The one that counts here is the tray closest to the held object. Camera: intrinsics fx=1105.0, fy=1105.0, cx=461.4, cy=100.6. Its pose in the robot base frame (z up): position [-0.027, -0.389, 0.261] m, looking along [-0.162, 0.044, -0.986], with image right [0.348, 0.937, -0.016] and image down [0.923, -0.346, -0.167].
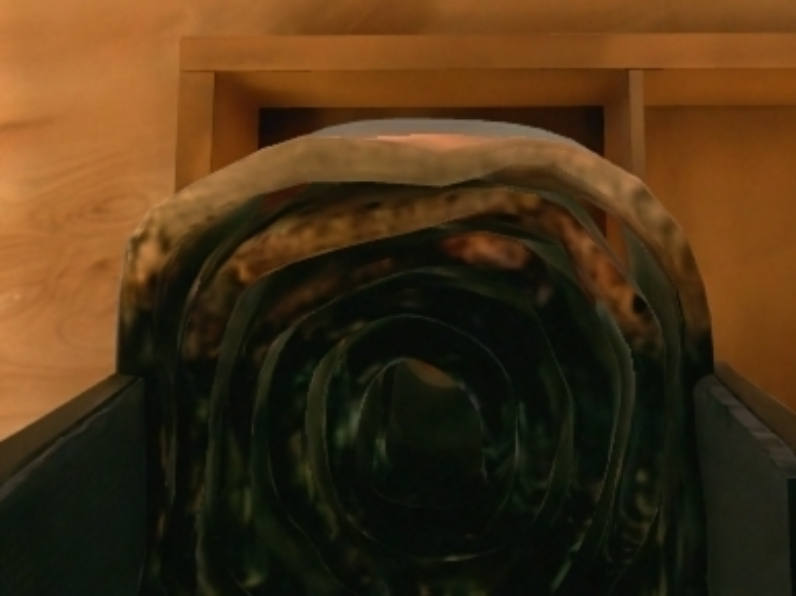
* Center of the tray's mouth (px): [420, 278]
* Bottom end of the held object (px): [442, 338]
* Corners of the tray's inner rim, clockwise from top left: [213, 70], [630, 67], [642, 502], [198, 502]
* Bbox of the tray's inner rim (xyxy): [198, 67, 642, 502]
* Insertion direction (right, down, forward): [0.02, 0.17, 0.99]
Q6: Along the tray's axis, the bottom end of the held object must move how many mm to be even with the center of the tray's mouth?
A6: Hard to tell when looking along the axis: roughly 0 to 17 mm. A look from the side would help.
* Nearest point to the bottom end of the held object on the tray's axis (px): [417, 278]
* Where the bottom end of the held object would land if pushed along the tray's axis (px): [444, 336]
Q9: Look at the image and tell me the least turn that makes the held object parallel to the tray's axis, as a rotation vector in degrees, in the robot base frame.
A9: [-5, -12, 0]
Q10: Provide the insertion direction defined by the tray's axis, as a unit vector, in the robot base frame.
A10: [0.00, 0.00, -1.00]
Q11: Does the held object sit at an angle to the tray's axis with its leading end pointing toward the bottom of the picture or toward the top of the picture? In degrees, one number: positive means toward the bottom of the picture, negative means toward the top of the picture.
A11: -13
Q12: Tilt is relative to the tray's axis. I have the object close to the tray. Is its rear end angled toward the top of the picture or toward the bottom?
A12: Bottom
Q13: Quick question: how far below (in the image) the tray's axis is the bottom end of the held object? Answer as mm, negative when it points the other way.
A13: 10.7
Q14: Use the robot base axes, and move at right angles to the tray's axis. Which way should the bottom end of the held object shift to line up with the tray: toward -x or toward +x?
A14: -x
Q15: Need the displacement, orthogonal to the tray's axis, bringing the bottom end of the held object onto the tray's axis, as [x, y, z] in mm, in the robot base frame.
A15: [-11.6, -0.6, 0.0]
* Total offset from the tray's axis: 11.6 mm
